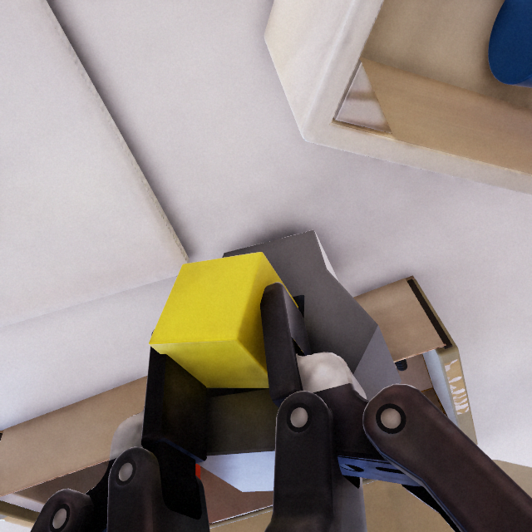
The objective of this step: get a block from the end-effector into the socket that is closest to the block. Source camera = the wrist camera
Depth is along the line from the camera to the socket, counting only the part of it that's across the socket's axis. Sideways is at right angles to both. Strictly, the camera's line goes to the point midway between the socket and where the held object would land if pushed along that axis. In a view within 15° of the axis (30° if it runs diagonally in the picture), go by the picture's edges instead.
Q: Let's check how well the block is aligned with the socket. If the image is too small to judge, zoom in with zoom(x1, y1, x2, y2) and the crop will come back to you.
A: zoom(130, 220, 340, 430)
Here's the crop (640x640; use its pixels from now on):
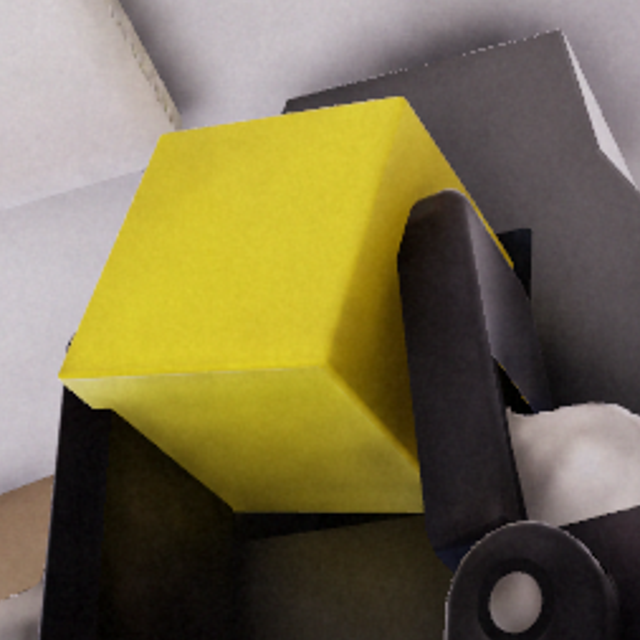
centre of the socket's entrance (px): (387, 378)
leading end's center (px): (368, 386)
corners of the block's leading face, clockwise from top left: (292, 278), (515, 263), (462, 521), (216, 513)
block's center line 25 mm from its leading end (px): (255, 257)
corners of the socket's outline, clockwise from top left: (275, 279), (531, 226), (528, 504), (231, 542)
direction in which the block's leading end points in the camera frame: [0.42, 0.62, 0.66]
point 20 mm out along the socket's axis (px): (305, 277)
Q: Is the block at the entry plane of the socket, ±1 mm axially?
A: yes
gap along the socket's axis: 1 mm
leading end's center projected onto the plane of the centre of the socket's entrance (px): (372, 390)
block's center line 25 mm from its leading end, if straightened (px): (259, 257)
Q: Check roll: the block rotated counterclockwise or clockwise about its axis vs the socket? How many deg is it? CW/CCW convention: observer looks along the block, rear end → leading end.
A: clockwise, 9 degrees
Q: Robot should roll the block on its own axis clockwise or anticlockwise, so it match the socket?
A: anticlockwise
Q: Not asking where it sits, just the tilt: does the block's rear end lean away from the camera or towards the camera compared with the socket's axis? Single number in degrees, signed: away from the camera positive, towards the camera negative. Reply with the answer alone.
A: 1
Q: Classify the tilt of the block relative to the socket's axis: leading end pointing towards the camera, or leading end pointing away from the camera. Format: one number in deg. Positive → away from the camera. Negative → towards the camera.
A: -1
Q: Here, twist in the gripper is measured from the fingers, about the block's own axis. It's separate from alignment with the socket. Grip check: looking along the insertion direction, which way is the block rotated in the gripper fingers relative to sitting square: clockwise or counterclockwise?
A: Clockwise
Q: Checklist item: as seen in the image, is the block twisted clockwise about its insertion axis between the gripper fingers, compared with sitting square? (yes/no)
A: Yes
